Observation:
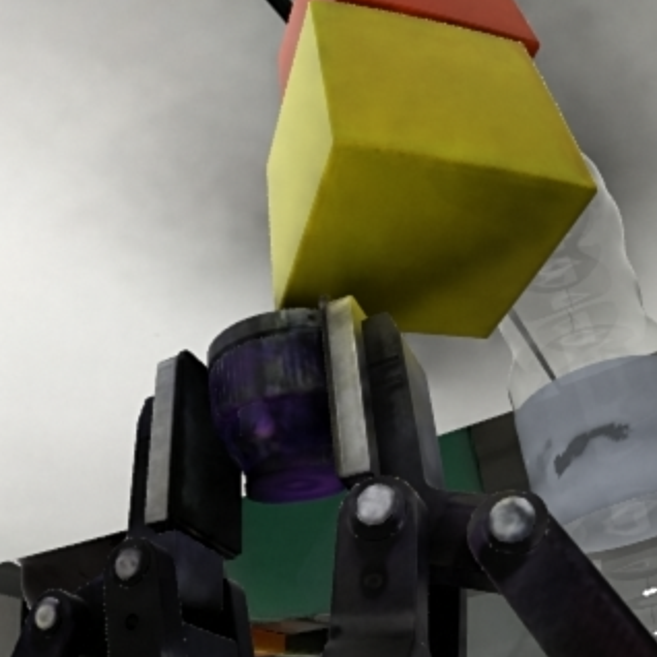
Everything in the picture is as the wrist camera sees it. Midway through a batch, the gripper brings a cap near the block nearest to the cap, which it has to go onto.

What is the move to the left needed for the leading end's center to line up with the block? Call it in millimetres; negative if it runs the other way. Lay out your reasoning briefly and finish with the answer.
Leading end at [285, 350], block at [428, 260]
Gap along the axis ≈ 5.5 mm
Pushed straight on, it lands at [283, 327]
Its miss has a component of 153.7 px to the left
Scale that way ≈ 5.07 px/mm
Offset = 153.7 / 5.07 = 30.3 mm
Answer: -30.3

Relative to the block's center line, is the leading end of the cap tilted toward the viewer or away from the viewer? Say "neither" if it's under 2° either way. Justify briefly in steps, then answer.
If it were straight, the cap would be seen about 57° from end-on
It's seen about 61° from end-on
Its rear end leans 61 - 57 = 4° away from the viewer, so its leading end points toward the viewer
Answer: Toward

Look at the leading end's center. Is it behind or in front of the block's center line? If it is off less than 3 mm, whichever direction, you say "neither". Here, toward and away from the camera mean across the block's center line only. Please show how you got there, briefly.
Leading end at [285, 350], block at [428, 260]
Gap along the axis ≈ 5.5 mm
Pushed straight on, it lands at [283, 327]
Its miss has a component of 46.7 px away from the viewer
Scale that way ≈ 3.02 px/mm
Offset = 46.7 / 3.02 = 15.5 mm
Answer: Behind
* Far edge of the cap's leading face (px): [296, 383]
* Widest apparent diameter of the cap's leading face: 157 px
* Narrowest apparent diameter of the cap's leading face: 75 px
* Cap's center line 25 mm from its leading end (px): [299, 466]
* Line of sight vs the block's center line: 52°
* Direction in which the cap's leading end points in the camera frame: [-0.11, -0.88, 0.46]
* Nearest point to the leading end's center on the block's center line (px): [434, 283]
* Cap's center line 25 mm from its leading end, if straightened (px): [292, 463]
